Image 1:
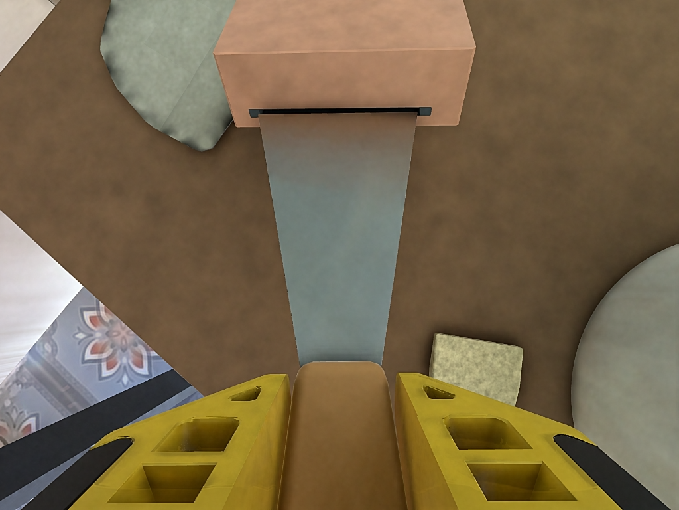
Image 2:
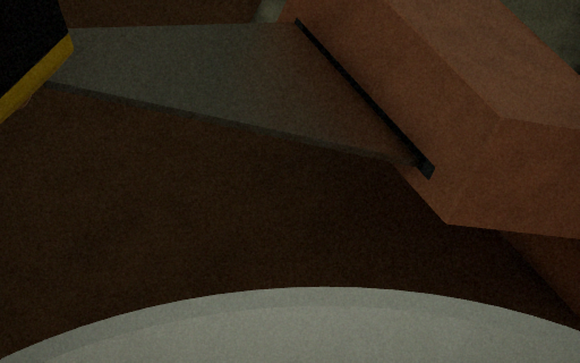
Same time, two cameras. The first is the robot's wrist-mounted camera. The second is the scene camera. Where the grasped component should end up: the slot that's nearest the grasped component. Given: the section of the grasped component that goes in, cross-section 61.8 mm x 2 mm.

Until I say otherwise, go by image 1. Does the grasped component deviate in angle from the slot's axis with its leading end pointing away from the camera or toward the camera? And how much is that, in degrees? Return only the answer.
0 deg

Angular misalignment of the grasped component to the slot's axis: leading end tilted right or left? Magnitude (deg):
left, 4 deg

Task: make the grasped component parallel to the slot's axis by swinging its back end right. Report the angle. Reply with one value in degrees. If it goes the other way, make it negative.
-4

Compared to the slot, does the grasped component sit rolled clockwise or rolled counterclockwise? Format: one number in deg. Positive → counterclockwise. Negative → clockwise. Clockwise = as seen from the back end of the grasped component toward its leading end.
-2

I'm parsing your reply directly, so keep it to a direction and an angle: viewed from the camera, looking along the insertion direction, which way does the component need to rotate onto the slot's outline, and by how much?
counterclockwise 2°

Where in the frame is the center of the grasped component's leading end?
(337, 114)

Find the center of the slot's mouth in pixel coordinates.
(338, 112)

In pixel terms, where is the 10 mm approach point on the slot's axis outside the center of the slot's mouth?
(337, 128)

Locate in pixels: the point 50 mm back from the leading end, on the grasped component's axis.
(339, 212)

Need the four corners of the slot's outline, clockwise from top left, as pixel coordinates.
(258, 109), (420, 107), (419, 115), (260, 116)

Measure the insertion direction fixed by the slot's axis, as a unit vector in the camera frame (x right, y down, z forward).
[0.05, -0.82, 0.57]

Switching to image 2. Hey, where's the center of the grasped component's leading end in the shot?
(353, 92)

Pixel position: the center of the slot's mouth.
(359, 95)

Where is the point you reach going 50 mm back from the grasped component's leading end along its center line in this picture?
(201, 76)

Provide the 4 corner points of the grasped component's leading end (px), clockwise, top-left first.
(294, 22), (421, 160), (417, 167), (291, 28)

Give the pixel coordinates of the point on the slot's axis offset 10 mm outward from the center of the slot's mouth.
(329, 90)

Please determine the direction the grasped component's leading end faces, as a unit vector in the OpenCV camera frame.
[0.75, 0.05, 0.66]

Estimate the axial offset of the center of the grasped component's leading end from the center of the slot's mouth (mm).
2.0 mm

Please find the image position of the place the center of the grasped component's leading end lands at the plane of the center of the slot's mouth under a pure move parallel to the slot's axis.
(360, 93)

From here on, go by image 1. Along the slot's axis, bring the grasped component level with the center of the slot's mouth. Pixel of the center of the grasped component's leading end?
(338, 111)
